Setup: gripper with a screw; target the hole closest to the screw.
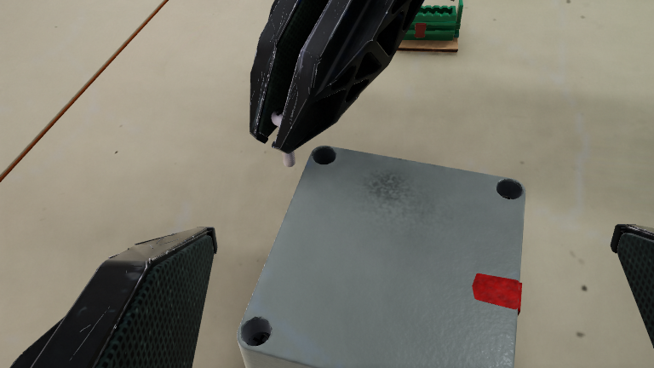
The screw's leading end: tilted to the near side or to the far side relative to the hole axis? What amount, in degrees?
near side, 1°
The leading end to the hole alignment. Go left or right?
right
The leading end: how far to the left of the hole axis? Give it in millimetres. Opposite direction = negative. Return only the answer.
12.4
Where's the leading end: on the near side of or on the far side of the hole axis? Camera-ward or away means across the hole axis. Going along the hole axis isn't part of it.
near side
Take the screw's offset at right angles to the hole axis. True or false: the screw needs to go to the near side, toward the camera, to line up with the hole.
False
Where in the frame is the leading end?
(289, 163)
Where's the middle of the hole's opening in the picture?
(324, 155)
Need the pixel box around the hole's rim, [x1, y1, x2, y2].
[312, 146, 336, 164]
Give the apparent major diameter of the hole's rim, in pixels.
23 px
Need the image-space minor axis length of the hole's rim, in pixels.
17 px
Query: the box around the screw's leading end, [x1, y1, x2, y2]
[283, 159, 295, 168]
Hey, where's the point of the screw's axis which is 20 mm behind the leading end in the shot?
(283, 121)
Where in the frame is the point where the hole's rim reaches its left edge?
(312, 156)
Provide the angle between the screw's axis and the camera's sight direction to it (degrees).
43°
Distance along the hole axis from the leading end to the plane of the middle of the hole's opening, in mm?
0.5 mm
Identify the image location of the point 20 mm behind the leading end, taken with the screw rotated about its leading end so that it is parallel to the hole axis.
(283, 122)
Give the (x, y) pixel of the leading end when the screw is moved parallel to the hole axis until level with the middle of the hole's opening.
(289, 164)
